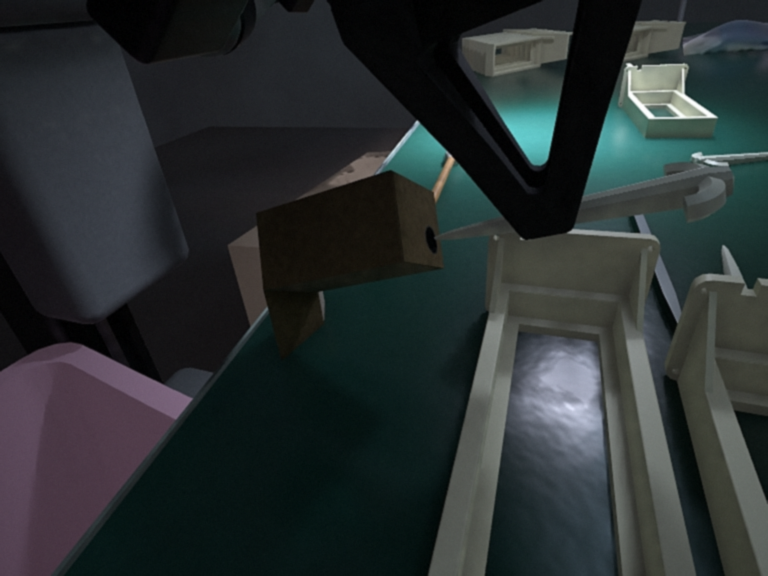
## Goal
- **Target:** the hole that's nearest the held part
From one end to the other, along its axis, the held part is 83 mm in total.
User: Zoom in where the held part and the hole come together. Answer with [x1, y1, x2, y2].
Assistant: [400, 190, 530, 320]
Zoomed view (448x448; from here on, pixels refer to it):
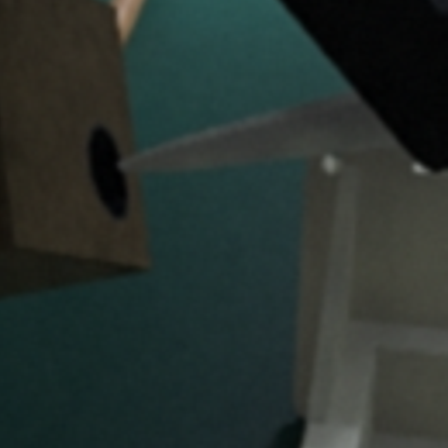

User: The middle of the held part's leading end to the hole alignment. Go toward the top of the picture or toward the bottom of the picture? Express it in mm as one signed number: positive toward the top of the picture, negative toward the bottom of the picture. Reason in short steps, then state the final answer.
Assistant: Leading end at [120, 166], hole at [109, 173]
Gap along the axis ≈ 1.9 mm
Pushed straight in, it lands at [102, 170]
Its miss has a component of 4.7 px toward the top of the picture
Scale that way ≈ 9.97 px/mm
Offset = 4.7 / 9.97 = 0.5 mm
Answer: -0.5

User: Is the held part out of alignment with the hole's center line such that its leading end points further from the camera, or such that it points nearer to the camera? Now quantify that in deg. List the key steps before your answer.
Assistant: If it were straight, the held part would be seen about 68° from end-on
It's seen about 70° from end-on
Its tail end leans 70 - 68 = 2° further from the camera, so its leading end points nearer to the camera
Answer: 2° nearer

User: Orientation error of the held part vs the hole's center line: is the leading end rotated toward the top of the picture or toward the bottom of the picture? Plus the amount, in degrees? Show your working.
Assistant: Leading end at [120, 166]
20 mm back along its center line: [318, 127]
If it were straight, that would be at [316, 122]
The difference has a component of 4.8 px toward the bottom of the picture
At about 10.72 px/mm, that's 4.8 / 10.72 = 0.4 mm
Its tail end leans asin(0.4 / 20) = 1° that way, so its leading end points toward the top of the picture
Answer: 1° up
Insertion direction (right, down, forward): [-0.86, 0.15, 0.49]
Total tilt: 2°
